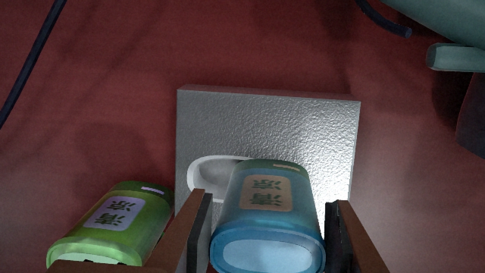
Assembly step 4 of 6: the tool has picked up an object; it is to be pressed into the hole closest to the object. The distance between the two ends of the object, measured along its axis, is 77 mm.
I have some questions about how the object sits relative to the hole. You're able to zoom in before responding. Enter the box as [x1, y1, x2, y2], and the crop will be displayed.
[130, 3, 400, 273]
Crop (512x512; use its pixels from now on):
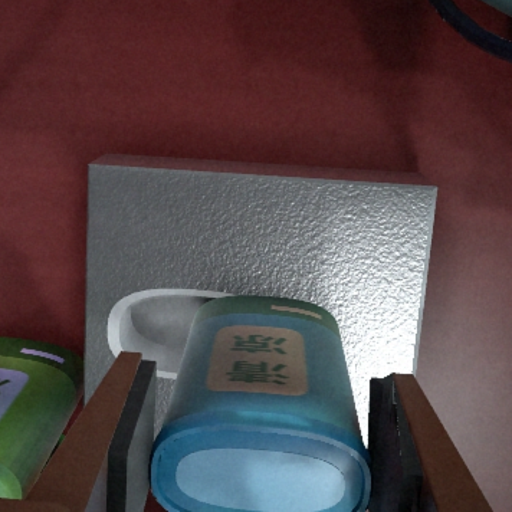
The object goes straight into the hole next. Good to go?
Not yet. Shift the object 19.0 mm left and 4.4 mm away from the camera. Then guide it straight in.
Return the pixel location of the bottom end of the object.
[265, 333]
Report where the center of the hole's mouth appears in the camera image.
[193, 335]
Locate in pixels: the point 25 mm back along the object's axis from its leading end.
[264, 369]
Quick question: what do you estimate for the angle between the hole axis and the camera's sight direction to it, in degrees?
19 deg
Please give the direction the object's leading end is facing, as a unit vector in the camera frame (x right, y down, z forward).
[0.07, -0.25, 0.97]
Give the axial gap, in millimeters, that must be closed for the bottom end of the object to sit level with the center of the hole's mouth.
1.7 mm
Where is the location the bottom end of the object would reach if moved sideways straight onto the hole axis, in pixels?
[192, 337]
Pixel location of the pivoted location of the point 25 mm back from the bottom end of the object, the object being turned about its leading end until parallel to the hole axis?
[264, 367]
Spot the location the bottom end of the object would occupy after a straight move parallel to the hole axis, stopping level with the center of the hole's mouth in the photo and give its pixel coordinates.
[265, 331]
